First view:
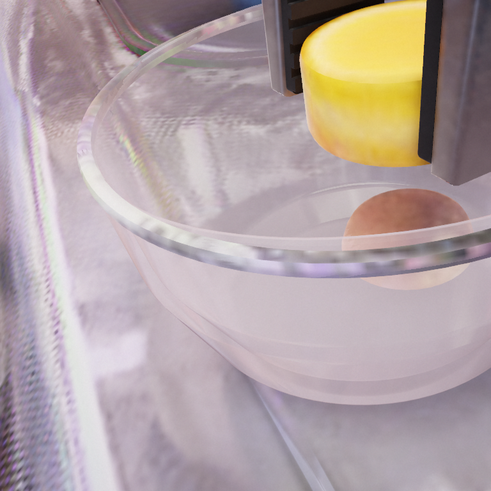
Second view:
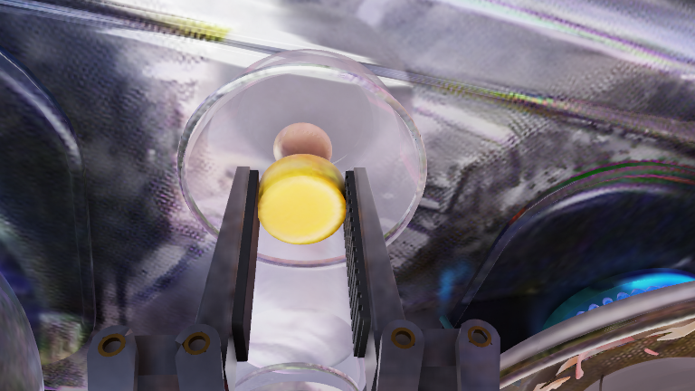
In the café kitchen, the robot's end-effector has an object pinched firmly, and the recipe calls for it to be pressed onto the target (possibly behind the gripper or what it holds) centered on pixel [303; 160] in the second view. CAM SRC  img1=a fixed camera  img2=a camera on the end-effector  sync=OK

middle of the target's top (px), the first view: (406, 210)
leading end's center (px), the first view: (404, 117)
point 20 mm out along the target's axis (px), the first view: (406, 113)
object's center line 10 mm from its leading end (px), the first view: (402, 61)
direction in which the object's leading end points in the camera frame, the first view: [0.19, 0.76, 0.63]
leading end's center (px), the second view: (302, 188)
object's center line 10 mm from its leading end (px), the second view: (301, 204)
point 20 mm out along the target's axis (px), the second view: (302, 190)
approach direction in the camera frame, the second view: [-0.05, -0.62, 0.78]
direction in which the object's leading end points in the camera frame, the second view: [-0.06, -0.58, 0.81]
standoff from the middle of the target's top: 19 mm
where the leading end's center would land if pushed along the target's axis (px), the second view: (303, 159)
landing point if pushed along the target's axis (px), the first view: (405, 210)
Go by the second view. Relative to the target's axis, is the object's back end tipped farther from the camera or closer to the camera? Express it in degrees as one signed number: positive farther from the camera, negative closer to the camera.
-3
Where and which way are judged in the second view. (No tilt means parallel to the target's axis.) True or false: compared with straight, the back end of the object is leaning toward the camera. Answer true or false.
true
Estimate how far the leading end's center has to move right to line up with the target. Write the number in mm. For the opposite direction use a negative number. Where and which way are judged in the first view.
0
